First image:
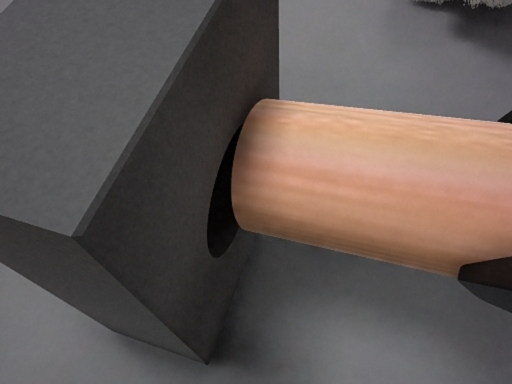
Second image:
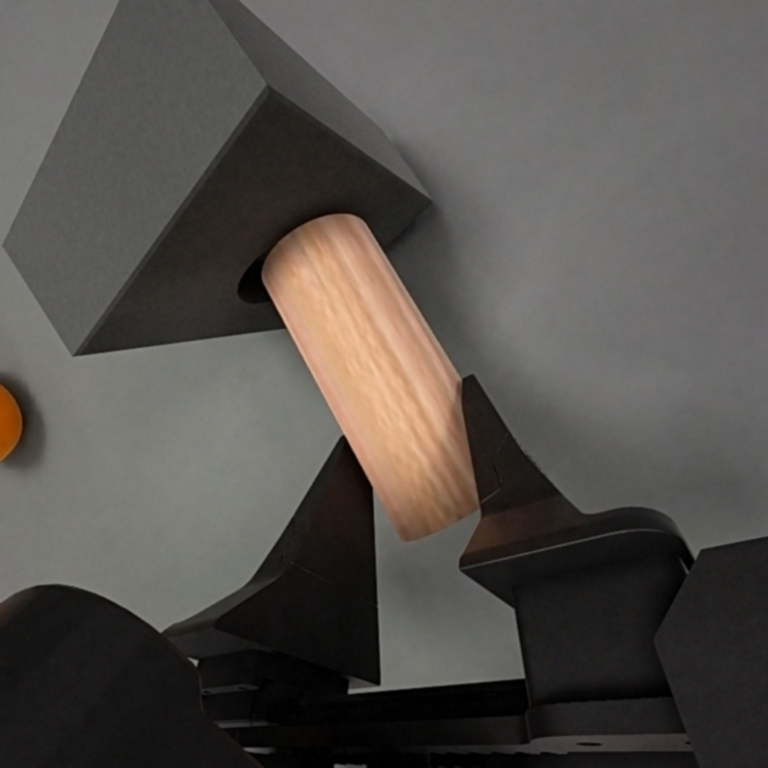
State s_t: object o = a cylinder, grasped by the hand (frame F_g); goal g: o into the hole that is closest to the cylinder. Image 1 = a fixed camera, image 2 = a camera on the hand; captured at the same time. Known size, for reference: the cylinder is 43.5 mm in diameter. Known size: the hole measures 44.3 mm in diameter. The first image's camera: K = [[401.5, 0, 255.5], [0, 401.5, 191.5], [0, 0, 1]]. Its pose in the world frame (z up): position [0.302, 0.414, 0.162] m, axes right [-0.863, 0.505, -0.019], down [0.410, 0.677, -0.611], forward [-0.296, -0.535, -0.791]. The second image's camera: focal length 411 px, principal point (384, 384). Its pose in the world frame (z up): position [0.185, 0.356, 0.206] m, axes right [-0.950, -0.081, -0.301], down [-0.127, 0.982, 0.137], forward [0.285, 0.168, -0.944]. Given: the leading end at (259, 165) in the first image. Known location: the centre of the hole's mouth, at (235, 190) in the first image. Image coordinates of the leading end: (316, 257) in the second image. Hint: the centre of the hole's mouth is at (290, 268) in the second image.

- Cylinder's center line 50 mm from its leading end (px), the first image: (419, 192)
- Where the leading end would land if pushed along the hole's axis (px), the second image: (310, 248)
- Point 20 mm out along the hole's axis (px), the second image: (319, 310)
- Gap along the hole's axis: 4.2 mm
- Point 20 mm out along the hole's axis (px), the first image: (295, 205)
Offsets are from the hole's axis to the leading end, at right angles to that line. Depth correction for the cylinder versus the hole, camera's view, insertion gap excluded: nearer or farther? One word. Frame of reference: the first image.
nearer
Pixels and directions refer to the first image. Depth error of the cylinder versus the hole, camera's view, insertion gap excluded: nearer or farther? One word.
farther
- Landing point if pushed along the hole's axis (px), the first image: (246, 162)
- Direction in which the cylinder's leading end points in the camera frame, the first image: [-0.92, -0.17, 0.34]
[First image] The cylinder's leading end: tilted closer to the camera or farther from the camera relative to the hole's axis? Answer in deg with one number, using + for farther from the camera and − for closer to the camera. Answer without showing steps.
8
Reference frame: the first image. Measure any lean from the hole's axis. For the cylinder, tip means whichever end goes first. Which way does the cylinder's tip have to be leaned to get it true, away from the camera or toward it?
Toward
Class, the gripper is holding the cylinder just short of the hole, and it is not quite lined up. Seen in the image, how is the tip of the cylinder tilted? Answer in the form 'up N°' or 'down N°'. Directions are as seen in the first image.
down 4°
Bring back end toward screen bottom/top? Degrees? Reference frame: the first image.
Toward screen bottom, 4°
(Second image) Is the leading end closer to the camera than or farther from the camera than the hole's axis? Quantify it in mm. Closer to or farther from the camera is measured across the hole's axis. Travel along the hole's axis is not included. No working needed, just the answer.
Closer, 4.6 mm
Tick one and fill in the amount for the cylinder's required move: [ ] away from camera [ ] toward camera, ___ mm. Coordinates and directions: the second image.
Away from camera, 4.6 mm
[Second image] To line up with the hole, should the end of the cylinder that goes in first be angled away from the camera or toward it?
toward
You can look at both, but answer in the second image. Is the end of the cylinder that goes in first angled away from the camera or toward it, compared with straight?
away
